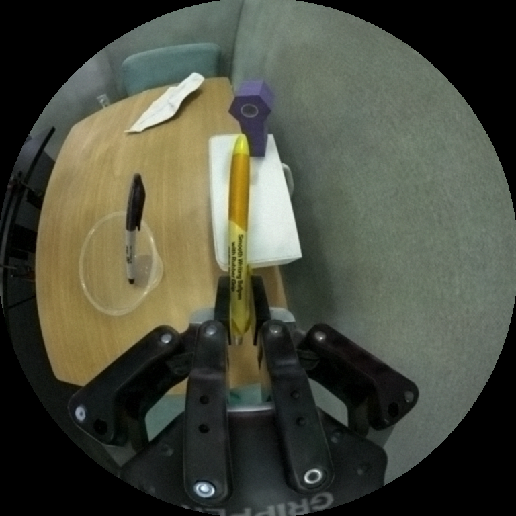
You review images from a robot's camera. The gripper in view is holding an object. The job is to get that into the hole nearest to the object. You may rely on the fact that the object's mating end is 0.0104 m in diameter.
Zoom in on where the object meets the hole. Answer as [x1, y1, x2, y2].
[170, 70, 300, 200]
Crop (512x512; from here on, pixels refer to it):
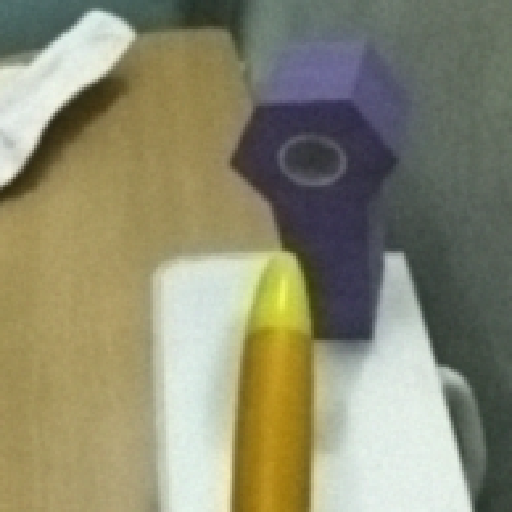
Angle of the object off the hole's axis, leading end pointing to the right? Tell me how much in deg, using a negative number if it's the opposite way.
-10
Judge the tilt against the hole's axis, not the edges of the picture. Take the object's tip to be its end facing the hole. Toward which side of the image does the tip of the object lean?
Left
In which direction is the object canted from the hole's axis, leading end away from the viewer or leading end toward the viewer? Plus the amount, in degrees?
toward, 17 degrees
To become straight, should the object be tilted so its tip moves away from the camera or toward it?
It should be tilted so its tip moves away from the camera.
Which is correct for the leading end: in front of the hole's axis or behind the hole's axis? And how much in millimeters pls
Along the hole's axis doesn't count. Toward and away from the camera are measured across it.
in front, 0.4 mm
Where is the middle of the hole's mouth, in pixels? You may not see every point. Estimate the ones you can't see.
(312, 160)
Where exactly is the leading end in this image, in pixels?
(283, 257)
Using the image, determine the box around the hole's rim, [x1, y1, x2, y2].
[282, 137, 341, 183]
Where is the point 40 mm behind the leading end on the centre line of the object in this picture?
(273, 484)
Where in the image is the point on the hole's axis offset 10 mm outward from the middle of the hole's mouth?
(303, 188)
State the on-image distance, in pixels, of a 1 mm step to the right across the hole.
5.3
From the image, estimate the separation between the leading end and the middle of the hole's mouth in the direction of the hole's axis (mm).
31.6 mm
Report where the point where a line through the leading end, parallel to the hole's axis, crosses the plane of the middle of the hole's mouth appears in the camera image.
(312, 159)
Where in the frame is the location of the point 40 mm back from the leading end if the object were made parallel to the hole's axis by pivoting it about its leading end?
(232, 449)
